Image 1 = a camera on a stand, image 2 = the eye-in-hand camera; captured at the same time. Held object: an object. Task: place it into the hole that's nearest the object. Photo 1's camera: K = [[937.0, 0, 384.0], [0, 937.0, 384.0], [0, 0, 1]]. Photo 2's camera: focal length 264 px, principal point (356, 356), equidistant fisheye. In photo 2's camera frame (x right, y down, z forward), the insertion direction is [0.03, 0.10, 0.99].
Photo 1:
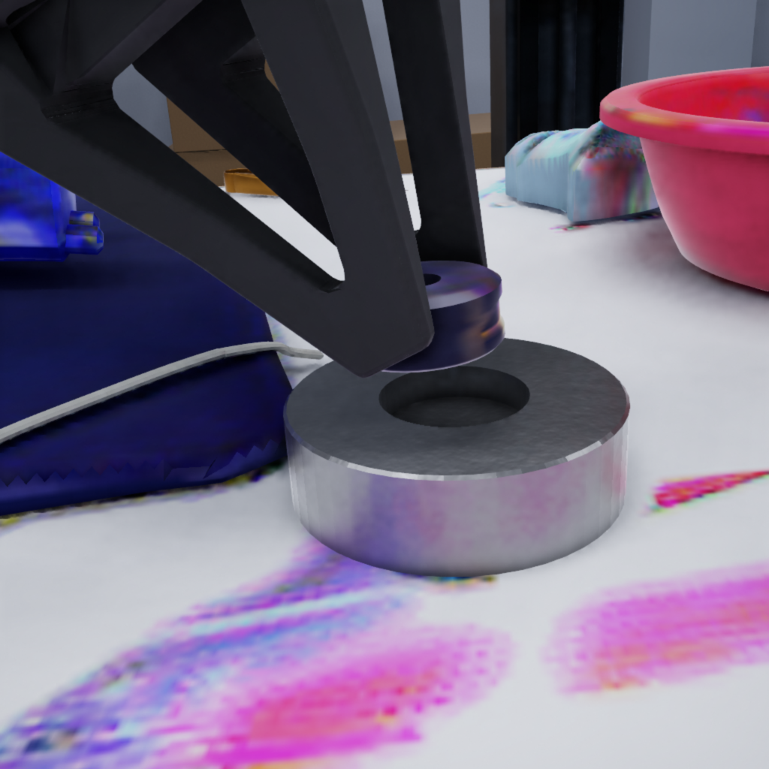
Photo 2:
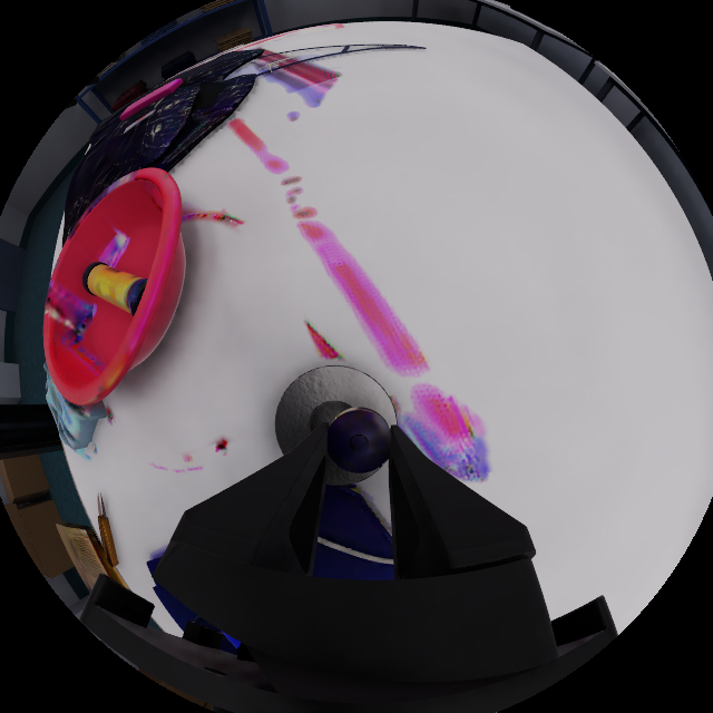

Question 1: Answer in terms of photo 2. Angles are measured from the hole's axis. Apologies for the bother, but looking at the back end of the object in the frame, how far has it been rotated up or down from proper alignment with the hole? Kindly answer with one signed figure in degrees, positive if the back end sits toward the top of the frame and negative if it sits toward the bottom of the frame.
-3°

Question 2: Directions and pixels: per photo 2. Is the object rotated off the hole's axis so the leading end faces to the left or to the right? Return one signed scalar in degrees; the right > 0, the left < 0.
0

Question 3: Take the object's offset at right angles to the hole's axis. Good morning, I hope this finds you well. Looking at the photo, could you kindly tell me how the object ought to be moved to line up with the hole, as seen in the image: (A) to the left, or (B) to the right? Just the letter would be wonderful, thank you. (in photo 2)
A

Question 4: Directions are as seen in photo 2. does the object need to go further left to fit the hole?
yes

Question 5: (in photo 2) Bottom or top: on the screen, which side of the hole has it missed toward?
bottom

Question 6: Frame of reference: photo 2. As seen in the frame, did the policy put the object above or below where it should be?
Below
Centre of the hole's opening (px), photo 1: (453, 394)
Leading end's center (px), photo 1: (423, 344)
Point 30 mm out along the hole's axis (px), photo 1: (449, 238)
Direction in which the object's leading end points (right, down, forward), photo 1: [0.11, 0.92, 0.36]
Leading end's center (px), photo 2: (359, 436)
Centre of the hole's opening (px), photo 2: (334, 428)
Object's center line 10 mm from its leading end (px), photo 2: (359, 442)
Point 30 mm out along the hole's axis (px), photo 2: (326, 440)
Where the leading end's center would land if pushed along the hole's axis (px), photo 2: (360, 430)
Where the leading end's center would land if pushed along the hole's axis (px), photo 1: (427, 422)

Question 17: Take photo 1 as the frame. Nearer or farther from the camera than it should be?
nearer

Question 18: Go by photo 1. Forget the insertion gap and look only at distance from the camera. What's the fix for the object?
Move it away from the camera.
